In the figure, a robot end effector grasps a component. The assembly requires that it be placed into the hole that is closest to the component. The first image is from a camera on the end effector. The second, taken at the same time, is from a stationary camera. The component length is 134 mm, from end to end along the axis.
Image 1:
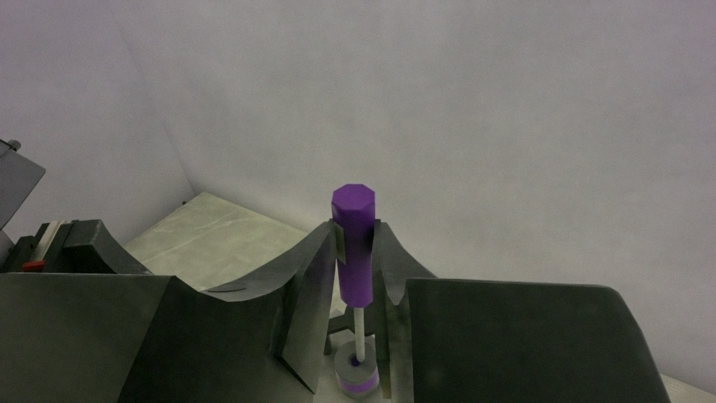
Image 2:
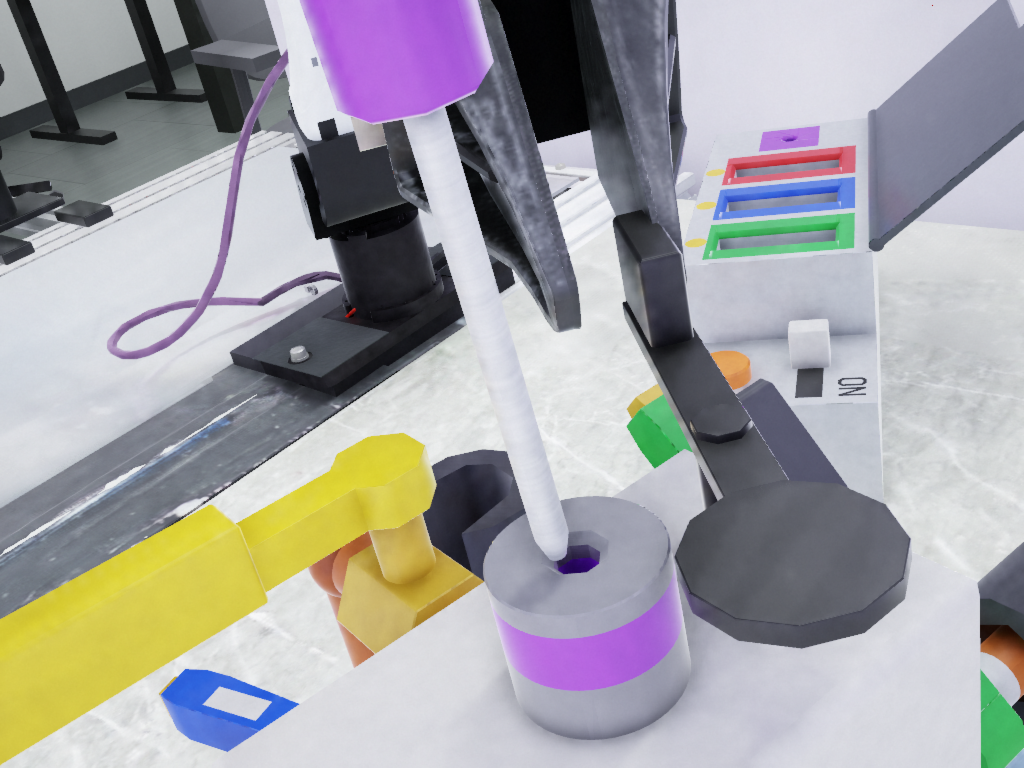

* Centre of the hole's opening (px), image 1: [355, 360]
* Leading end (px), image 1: [360, 360]
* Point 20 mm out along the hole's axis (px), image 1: [352, 343]
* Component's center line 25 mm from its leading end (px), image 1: [359, 340]
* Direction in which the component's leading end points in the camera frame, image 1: [0.03, 0.77, 0.64]
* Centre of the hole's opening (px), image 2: [575, 552]
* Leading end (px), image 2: [557, 555]
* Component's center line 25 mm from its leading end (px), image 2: [515, 416]
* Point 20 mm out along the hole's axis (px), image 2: [550, 439]
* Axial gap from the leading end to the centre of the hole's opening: 2.4 mm
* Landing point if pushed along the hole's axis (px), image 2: [560, 568]
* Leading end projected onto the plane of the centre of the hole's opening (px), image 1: [361, 362]
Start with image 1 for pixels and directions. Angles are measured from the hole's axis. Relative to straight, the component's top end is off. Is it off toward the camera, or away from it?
toward
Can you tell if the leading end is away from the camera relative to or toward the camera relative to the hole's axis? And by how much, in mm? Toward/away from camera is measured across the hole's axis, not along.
2.2 mm toward
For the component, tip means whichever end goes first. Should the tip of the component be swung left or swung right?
It should be swung right.
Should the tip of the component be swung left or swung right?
It should be swung right.
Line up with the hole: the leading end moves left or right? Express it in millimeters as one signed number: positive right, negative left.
-3.3
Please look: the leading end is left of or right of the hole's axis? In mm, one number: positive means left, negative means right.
-3.3
